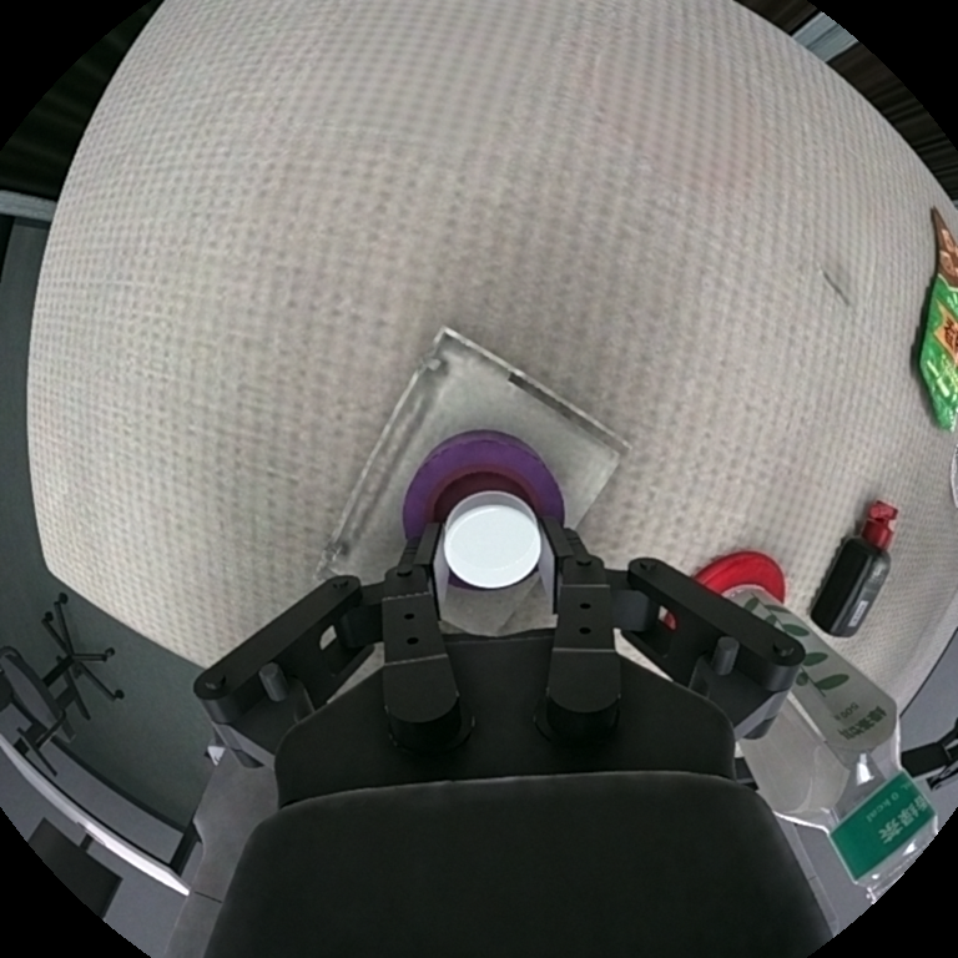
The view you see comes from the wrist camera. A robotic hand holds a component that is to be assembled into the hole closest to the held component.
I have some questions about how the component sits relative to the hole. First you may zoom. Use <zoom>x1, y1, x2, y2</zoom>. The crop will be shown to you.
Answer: <zoom>380, 440, 570, 630</zoom>
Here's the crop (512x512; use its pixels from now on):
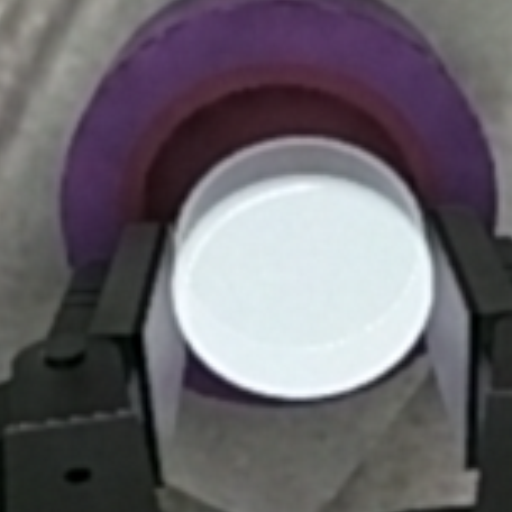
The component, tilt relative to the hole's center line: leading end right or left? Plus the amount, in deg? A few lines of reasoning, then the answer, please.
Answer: Leading end at (300, 250)
10 mm back along its center line: (303, 286)
If it were straight, that would be at (302, 279)
The difference has a component of 0.1 px right
At about 7.06 px/mm, that's 0.1 / 7.06 = 0.0 mm
Its back end leans asin(0.0 / 10) = 0° that way
So: 0°
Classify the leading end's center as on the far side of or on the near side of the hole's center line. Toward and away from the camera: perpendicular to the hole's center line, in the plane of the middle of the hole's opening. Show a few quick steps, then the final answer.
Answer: Leading end at (300, 250), hole at (279, 220)
Gap along the axis ≈ 4.2 mm
Pushed straight in, it lands at (299, 239)
Its miss has a component of 20.6 px to the far side
Scale that way ≈ 6.01 px/mm
Offset = 20.6 / 6.01 = 3.4 mm
So: Far side
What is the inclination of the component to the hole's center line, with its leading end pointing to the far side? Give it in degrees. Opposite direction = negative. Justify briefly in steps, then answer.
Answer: Leading end at (300, 250)
10 mm back along its center line: (303, 286)
If it were straight, that would be at (302, 279)
The difference has a component of 7.1 px to the far side
At about 6.34 px/mm, that's 7.1 / 6.34 = 1.1 mm
Its back end leans asin(1.1 / 10) = 6° that way, so its leading end points to the near side
So: -6
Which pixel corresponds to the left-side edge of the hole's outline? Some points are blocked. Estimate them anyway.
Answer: (139, 228)
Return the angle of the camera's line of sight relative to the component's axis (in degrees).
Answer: 30°
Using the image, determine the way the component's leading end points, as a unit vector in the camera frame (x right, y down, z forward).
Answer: [-0.01, -0.38, 0.92]
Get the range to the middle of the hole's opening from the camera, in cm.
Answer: 16.5 cm
